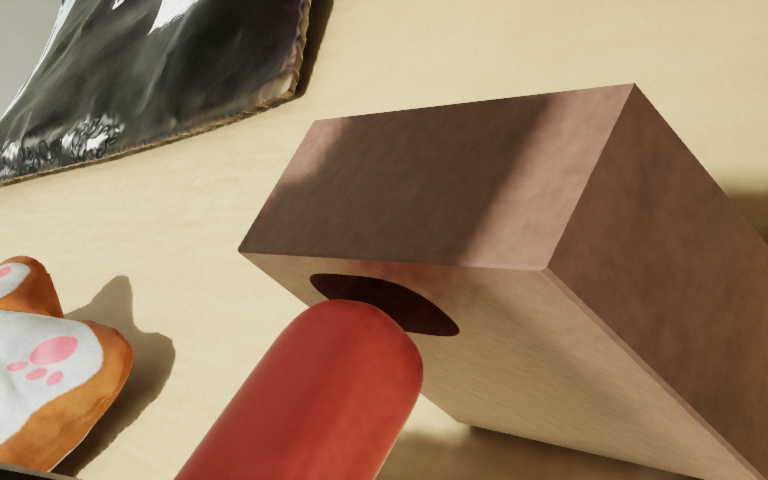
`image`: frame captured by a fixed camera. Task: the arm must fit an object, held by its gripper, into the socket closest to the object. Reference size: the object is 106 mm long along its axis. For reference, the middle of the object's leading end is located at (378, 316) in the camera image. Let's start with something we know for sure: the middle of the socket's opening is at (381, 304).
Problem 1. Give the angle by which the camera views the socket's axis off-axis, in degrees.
74 degrees

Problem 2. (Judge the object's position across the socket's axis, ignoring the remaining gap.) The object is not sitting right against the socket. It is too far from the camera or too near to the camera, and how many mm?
Too near to the camera, by 1.9 mm.

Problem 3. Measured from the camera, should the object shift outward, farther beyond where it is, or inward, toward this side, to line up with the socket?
Outward

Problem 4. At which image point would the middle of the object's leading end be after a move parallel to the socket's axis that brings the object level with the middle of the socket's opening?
(385, 303)

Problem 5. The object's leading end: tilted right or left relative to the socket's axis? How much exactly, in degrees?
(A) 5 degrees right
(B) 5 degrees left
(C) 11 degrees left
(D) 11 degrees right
A

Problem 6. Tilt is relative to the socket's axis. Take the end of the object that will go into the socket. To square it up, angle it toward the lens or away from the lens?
Toward the lens

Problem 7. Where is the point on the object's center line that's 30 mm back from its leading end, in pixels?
(293, 447)

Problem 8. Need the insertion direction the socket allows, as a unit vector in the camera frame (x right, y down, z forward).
[0.45, -0.83, 0.33]

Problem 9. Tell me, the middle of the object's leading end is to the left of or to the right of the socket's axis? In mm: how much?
Right, 0.6 mm

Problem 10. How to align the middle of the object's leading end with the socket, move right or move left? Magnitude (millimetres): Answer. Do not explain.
Left, 0.6 mm

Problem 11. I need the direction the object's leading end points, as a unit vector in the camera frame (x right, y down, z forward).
[0.52, -0.77, 0.36]
